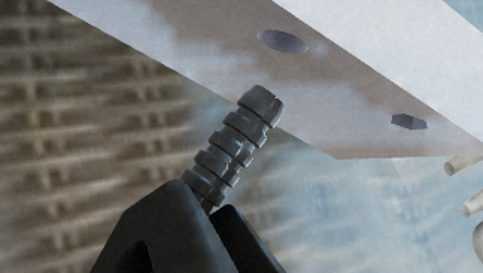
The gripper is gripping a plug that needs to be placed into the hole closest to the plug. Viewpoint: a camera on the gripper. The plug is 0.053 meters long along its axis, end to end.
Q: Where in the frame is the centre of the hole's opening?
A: [282, 42]

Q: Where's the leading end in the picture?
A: [270, 94]

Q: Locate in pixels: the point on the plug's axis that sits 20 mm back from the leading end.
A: [209, 177]

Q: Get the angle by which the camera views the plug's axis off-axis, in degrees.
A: 80 degrees

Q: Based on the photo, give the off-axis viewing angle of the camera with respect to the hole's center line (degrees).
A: 68 degrees

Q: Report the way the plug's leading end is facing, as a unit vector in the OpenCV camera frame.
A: [0.58, -0.80, 0.14]

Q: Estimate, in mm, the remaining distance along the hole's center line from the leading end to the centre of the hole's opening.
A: 9.9 mm

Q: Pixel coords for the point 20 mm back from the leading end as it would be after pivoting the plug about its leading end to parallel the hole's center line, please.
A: [243, 191]

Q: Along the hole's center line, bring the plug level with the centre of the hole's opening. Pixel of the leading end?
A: [283, 48]

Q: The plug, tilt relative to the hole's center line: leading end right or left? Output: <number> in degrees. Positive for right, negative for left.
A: 20

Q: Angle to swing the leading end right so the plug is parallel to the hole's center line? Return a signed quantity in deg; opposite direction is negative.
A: -20

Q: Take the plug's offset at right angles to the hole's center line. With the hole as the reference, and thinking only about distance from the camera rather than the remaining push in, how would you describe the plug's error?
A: Further from the camera than the target

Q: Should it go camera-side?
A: Yes.

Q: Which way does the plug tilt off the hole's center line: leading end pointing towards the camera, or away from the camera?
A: towards

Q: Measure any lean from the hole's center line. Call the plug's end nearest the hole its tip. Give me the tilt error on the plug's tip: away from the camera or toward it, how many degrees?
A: Toward the camera, 8°

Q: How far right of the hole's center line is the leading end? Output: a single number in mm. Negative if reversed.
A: 0.6
